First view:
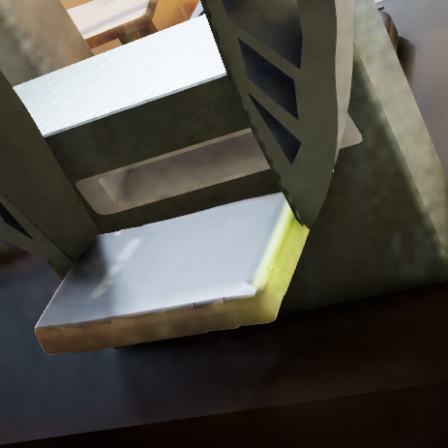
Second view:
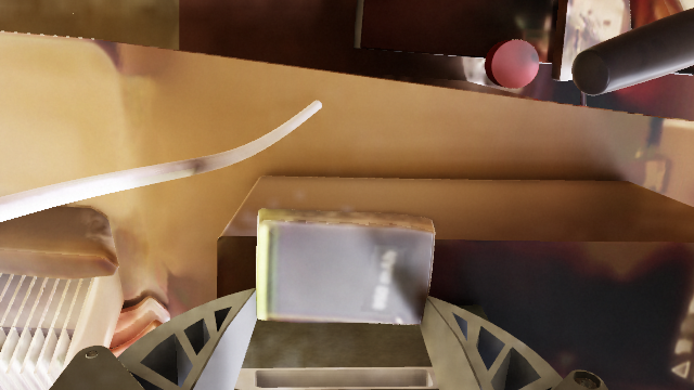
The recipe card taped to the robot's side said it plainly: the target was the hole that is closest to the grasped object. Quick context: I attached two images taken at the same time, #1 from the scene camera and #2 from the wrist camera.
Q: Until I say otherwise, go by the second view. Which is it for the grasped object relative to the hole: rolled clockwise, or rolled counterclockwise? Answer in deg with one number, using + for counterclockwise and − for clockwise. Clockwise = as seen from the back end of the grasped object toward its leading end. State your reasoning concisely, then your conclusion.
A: Across its leading end, its midline runs from (264, 319) to (418, 321)
Matched to the hole, that would run from (264, 320) to (418, 320)
So it's rolled about 1° clockwise
Answer: -1
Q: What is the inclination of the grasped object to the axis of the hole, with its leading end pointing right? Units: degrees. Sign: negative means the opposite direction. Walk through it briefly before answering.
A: Leading end at (341, 320)
30 mm back along its center line: (342, 240)
If it were straight, that would be at (341, 235)
The difference has a component of 0.8 px right
At about 3.13 px/mm, that's 0.8 / 3.13 = 0.3 mm
Its back end leans asin(0.3 / 30) = 1° that way, so its leading end points left
Answer: -1
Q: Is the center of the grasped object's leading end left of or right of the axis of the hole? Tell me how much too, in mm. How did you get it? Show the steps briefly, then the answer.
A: Leading end at (341, 320), hole at (342, 378)
Gap along the axis ≈ 22.0 mm
Pushed straight in, it lands at (342, 377)
Its miss has a component of 0.2 px left
Scale that way ≈ 2.88 px/mm
Offset = 0.2 / 2.88 = 0.1 mm
Answer: left, 0.1 mm
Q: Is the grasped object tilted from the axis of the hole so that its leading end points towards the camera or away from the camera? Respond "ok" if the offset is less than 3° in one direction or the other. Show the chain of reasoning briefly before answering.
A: If it were straight, the grasped object would be seen about 62° from end-on
It's seen about 55° from end-on
Its back end leans 62 - 55 = 7° towards the camera, so its leading end points away from the camera
Answer: away
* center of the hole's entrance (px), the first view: (210, 163)
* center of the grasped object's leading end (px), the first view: (195, 221)
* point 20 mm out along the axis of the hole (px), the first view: (196, 215)
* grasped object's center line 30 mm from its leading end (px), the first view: (161, 303)
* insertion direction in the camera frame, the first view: [0.20, -0.65, 0.73]
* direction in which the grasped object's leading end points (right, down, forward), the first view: [0.26, -0.56, 0.79]
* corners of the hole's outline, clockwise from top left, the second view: (255, 370), (428, 368), (433, 386), (250, 387)
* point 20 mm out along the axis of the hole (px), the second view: (341, 325)
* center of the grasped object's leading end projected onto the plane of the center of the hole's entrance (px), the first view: (211, 163)
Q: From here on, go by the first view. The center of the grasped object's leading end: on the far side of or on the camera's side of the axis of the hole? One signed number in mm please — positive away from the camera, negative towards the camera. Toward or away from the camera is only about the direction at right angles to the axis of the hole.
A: 0.1
